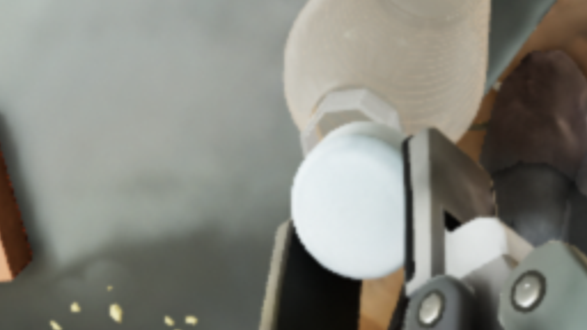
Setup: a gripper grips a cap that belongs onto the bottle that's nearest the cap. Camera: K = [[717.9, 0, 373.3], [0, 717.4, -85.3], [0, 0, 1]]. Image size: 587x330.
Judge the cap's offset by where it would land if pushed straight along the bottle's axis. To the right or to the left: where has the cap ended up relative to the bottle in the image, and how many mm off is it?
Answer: To the right, 7.6 mm
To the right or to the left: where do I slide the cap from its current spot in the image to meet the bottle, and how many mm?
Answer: To the left, 7.6 mm
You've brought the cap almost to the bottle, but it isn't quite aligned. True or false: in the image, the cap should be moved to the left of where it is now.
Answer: True
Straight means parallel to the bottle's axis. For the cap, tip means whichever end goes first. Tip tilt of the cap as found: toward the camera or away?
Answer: As found, the tip is tilted 11° away from the camera.
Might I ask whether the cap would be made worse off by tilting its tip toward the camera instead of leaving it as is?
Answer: No
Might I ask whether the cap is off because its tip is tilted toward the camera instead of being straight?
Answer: No
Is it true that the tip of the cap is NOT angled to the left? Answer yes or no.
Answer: yes
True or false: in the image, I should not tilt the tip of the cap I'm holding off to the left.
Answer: False
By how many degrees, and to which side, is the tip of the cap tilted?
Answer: 4° to the right
